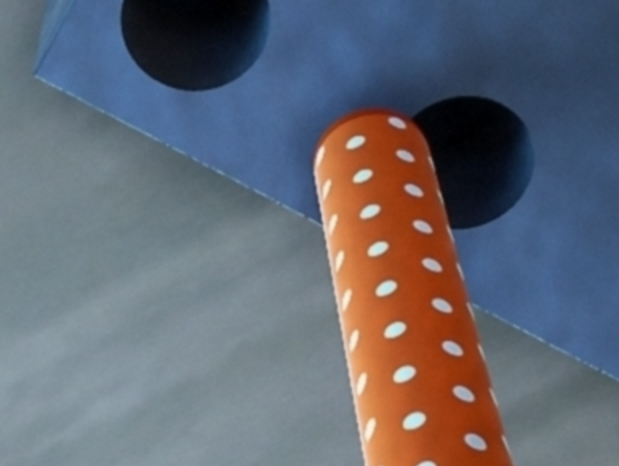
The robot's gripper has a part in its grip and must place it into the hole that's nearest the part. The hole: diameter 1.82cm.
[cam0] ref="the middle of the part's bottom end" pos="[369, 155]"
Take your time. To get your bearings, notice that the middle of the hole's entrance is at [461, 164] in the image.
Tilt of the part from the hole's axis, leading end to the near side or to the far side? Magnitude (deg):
7° to the near side
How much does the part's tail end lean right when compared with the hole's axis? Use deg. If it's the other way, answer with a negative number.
1
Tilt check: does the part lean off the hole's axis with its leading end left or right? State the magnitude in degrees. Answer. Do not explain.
1° left
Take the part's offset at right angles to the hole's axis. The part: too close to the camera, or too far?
Too close
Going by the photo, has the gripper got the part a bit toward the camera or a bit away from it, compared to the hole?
A bit toward the camera, 7.0 mm.
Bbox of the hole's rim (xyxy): [389, 96, 534, 229]
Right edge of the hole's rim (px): [533, 146]
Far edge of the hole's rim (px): [474, 227]
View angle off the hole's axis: 25°
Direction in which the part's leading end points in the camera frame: [-0.01, -0.65, 0.76]
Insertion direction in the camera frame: [0.04, -0.56, 0.83]
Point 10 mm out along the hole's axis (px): [470, 198]
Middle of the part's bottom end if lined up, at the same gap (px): [467, 185]
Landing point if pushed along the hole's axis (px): [366, 134]
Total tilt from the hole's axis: 7°
